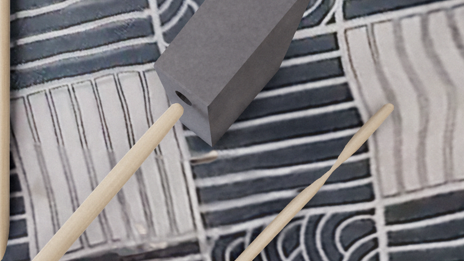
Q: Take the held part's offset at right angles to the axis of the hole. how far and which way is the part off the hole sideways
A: 0.6 mm right
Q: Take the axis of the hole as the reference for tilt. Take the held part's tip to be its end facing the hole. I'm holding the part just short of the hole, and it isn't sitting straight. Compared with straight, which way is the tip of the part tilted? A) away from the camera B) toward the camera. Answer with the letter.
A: A
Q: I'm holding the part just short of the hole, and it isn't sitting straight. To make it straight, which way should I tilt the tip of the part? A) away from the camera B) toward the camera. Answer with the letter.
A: B
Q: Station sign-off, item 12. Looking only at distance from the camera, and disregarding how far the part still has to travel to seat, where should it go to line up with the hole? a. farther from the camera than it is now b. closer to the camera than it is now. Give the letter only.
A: a
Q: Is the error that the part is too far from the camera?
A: No
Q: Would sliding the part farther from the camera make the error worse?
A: No
